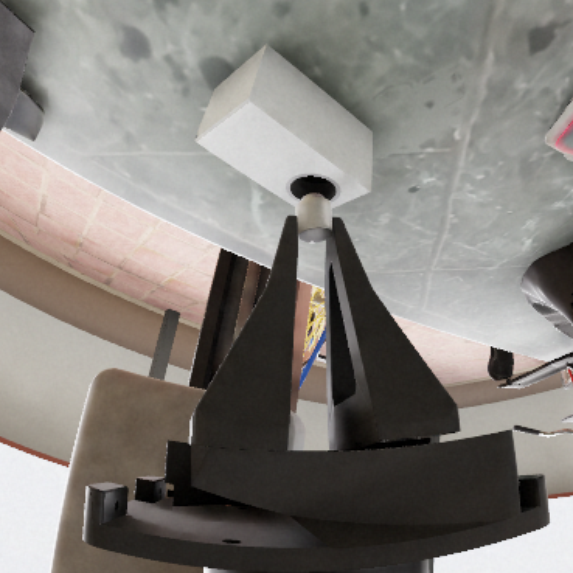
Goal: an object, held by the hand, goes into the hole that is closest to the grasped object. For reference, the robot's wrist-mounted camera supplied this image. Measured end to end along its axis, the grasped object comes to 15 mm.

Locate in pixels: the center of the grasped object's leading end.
[312, 198]

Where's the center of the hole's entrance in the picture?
[313, 190]

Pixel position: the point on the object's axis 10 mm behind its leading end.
[315, 223]

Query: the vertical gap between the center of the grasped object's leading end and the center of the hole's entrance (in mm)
4

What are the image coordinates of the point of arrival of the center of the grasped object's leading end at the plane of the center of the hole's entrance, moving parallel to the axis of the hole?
[313, 189]

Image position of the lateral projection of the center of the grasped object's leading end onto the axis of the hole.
[311, 199]

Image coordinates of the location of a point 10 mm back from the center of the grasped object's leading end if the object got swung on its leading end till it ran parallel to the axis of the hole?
[309, 223]
